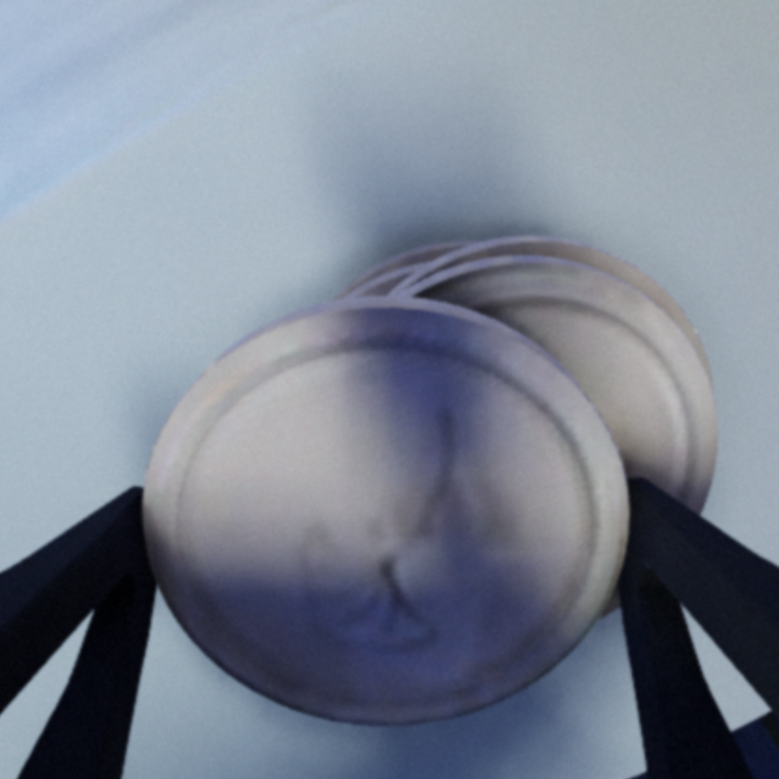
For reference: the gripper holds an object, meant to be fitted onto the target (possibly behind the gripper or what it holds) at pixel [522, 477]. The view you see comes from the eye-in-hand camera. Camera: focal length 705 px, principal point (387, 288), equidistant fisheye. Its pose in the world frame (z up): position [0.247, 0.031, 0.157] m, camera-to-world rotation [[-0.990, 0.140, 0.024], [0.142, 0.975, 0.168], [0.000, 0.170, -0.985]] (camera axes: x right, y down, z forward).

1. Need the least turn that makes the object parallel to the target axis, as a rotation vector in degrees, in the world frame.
[0, -1, 0]

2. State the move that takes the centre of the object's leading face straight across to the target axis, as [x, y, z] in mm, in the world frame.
[-25.0, -0.1, 0.0]

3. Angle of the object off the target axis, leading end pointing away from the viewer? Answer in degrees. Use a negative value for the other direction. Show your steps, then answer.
Leading end at (385, 526)
10 mm back along its center line: (384, 557)
If it were straight, that would be at (385, 557)
The difference has a component of 0.2 px toward the viewer
At about 5.45 px/mm, that's 0.2 / 5.45 = 0.0 mm
Its tail end leans asin(0.0 / 10) = 0° that way
Answer: 0
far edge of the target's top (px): (546, 642)
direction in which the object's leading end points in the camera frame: [0.01, -0.17, 0.99]
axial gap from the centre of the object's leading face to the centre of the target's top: 10.8 mm
